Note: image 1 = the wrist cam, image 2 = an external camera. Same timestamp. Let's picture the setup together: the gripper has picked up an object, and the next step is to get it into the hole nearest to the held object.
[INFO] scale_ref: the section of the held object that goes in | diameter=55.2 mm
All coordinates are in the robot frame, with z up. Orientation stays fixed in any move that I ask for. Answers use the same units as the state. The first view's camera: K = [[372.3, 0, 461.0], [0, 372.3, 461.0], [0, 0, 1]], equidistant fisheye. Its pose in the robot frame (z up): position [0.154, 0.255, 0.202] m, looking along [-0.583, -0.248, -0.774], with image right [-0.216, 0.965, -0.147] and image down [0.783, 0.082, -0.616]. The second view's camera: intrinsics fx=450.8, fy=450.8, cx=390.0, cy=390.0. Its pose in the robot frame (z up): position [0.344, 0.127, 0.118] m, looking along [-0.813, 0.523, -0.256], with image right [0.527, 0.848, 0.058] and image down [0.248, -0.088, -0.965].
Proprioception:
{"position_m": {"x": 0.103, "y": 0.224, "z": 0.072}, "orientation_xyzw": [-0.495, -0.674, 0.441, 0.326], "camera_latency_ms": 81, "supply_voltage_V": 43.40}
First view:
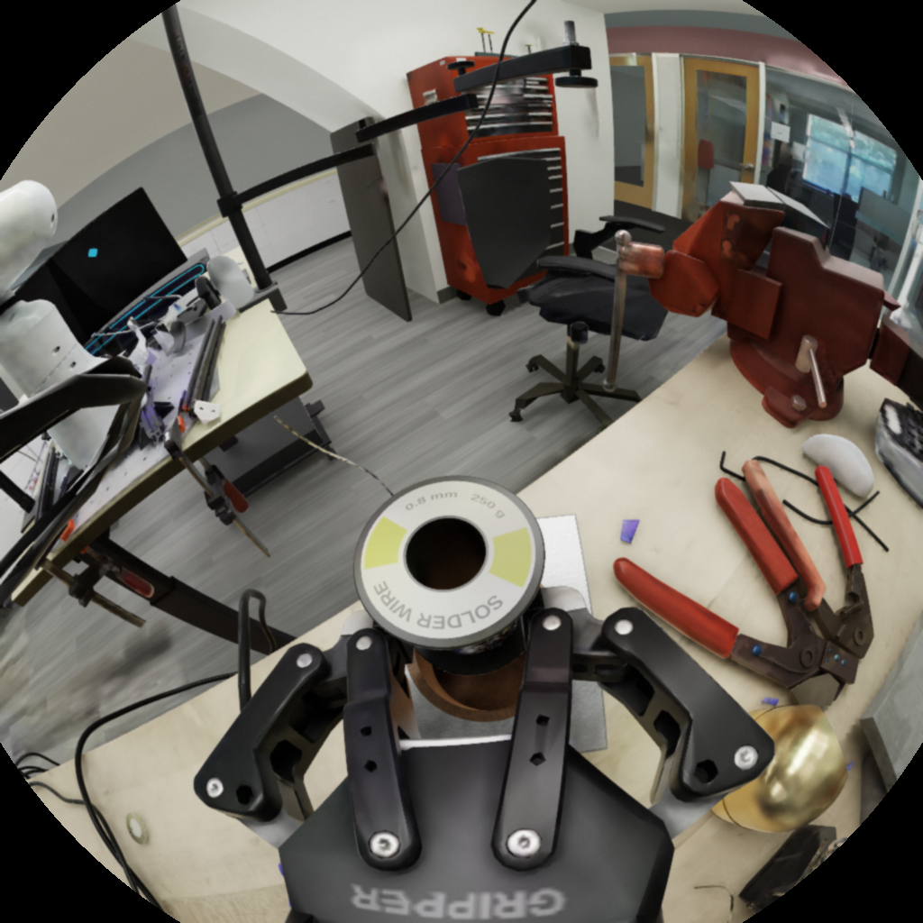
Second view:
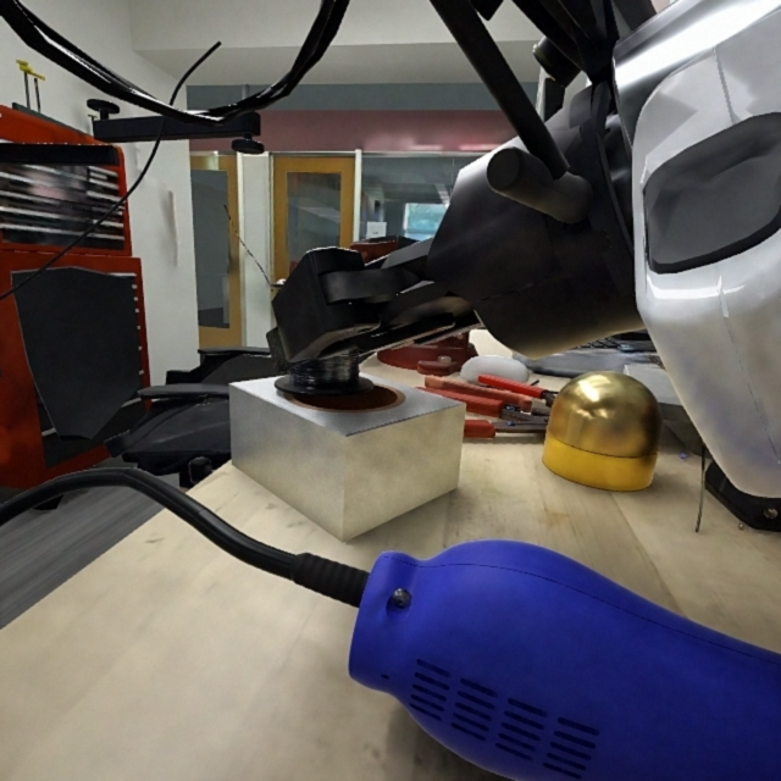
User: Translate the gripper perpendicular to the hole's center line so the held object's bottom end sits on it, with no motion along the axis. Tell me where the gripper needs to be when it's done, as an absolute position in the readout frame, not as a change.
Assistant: {"x": 0.114, "y": 0.232, "z": 0.072}

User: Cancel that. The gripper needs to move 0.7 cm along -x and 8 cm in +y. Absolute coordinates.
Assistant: {"x": 0.096, "y": 0.304, "z": 0.072}
